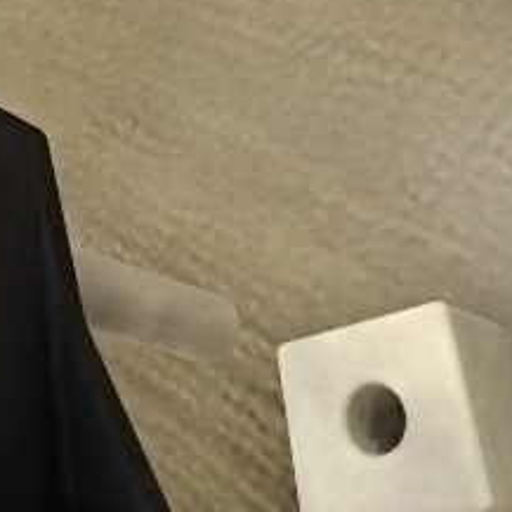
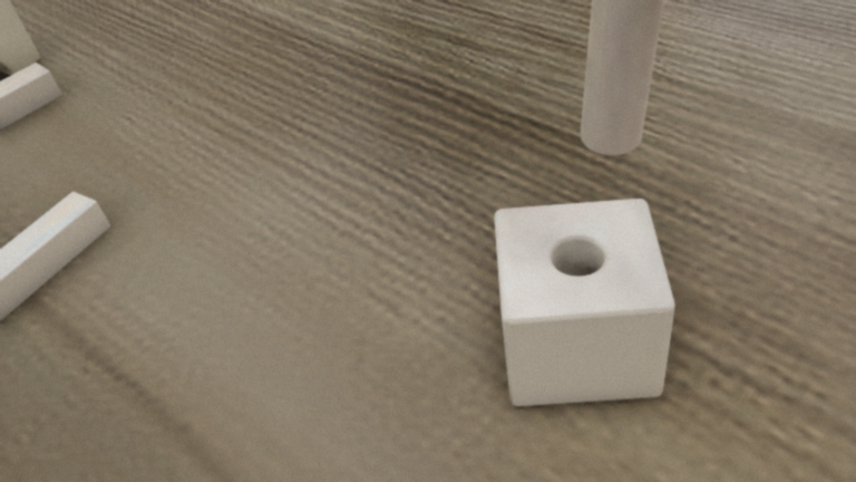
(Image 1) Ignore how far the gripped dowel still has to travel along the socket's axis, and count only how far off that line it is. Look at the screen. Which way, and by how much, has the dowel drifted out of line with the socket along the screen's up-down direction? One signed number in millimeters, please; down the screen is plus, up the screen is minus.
-6 mm

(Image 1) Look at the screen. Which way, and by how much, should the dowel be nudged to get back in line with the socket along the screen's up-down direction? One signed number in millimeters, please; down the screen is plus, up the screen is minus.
+6 mm

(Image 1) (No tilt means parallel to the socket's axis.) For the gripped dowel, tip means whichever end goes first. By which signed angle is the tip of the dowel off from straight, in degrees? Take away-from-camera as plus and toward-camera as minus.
-4°

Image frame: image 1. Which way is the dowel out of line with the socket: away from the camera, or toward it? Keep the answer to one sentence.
It is out of line away from the camera.

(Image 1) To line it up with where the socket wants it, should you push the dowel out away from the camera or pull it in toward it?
Pull in

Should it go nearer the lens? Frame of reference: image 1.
Yes
